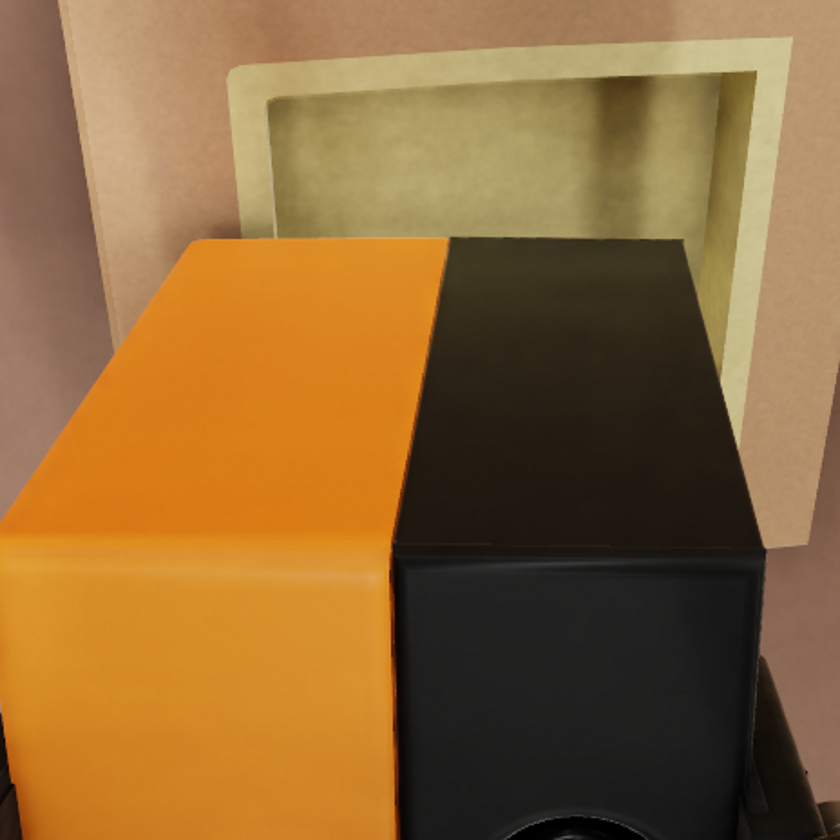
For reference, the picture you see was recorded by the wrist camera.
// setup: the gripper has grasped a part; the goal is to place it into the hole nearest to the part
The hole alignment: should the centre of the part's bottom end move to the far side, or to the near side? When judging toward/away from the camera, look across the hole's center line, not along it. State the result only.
Near side
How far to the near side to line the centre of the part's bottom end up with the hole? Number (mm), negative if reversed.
12
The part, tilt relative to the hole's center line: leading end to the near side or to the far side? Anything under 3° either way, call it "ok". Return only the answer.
Far side
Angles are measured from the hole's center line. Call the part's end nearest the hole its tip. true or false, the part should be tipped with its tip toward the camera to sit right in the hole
true
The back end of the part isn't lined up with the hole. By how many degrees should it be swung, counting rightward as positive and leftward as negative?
+7°
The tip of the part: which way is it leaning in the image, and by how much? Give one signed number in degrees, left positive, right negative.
-7°
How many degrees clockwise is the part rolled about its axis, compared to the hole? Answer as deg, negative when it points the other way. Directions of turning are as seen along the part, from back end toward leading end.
0
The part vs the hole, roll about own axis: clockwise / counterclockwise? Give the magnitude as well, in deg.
0°
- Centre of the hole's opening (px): [511, 304]
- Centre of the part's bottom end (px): [440, 471]
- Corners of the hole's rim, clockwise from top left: [262, 92], [757, 68], [709, 473], [296, 510]
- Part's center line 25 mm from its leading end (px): [426, 569]
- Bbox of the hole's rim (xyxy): [262, 68, 757, 510]
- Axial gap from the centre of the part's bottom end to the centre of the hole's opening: 19 mm
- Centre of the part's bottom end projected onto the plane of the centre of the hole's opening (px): [426, 387]
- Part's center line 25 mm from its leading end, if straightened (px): [462, 605]
